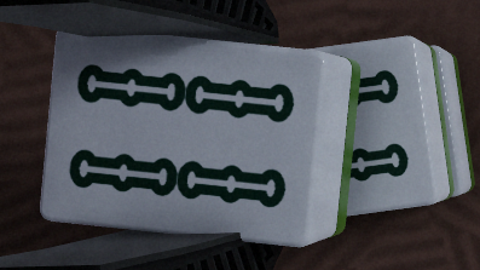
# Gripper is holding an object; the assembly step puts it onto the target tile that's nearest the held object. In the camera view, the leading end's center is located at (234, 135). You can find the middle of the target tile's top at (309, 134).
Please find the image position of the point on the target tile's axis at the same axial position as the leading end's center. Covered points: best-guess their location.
(304, 134)
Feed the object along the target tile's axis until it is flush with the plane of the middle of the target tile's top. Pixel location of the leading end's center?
(240, 135)
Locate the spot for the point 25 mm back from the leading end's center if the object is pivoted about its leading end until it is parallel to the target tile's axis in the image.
(183, 134)
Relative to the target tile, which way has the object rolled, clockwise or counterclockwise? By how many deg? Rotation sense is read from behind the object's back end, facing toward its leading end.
Clockwise, 14 degrees
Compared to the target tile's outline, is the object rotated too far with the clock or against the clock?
with
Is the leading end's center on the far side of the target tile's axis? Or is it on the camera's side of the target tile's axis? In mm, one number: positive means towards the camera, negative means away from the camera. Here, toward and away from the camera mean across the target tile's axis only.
-14.3
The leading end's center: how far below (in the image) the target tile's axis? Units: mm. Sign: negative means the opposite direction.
+0.5
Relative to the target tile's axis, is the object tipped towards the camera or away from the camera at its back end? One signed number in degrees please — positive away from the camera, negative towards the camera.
+1
